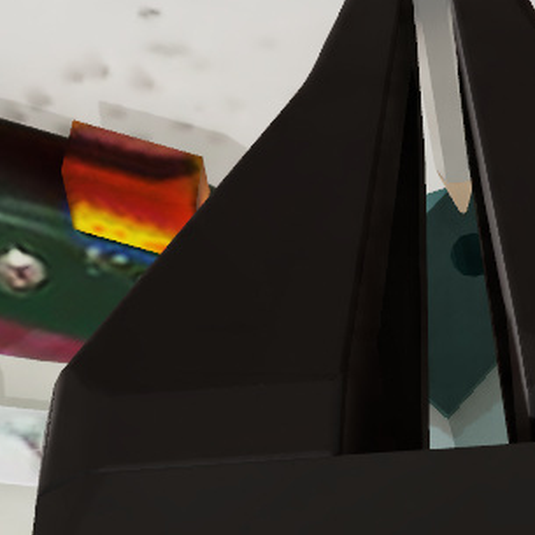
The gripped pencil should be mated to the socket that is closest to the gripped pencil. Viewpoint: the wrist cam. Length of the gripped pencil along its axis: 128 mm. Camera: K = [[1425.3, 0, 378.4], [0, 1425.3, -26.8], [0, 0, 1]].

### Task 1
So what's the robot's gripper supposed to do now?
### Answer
Move the gripped pencil 6 mm closer to the camera. Then push it straight in.
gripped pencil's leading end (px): (463, 209)
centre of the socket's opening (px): (474, 254)
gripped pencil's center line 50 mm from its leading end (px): (436, 24)
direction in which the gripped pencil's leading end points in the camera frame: [0.11, 0.57, 0.81]
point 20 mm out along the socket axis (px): (463, 193)
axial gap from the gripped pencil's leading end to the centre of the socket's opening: 3 mm
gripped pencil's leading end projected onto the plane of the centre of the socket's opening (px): (464, 216)
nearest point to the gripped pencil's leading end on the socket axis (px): (472, 247)
